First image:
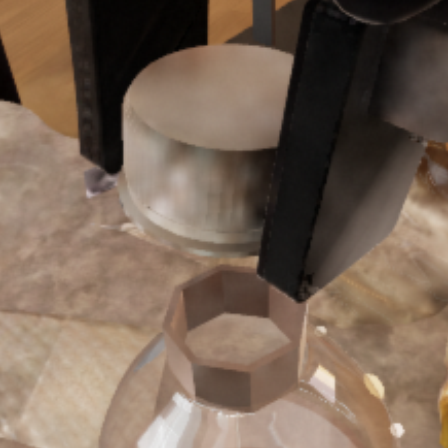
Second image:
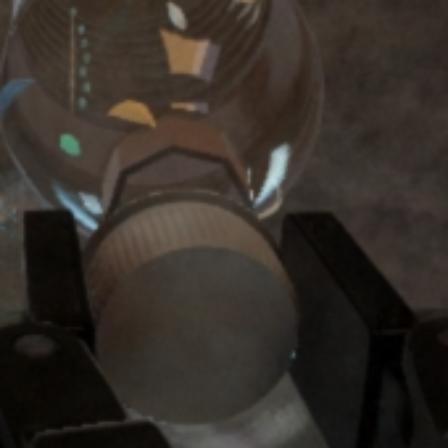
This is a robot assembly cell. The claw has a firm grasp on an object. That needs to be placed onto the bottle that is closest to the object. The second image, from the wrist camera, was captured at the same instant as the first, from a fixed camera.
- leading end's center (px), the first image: (221,188)
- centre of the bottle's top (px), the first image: (233,314)
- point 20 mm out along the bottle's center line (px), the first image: (228,226)
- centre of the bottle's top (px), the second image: (179,212)
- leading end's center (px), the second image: (177,286)
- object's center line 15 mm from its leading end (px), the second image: (196,336)
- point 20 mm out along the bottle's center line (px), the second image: (190,277)
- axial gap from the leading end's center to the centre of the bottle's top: 25.1 mm
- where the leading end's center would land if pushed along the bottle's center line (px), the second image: (165,203)
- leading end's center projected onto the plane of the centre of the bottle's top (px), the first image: (229,302)
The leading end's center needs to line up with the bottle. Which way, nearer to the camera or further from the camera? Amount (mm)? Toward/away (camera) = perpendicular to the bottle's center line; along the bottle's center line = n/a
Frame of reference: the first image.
nearer, 2.8 mm
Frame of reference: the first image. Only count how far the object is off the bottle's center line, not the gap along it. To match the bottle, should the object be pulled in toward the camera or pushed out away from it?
Pulled in
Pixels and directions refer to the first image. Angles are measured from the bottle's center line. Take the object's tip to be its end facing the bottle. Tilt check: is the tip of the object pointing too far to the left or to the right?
left
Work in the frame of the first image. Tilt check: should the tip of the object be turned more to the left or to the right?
right
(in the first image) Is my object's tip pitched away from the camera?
No.
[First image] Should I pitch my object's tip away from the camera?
Yes.
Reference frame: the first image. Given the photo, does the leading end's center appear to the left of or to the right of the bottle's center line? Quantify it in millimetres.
left, 0.6 mm
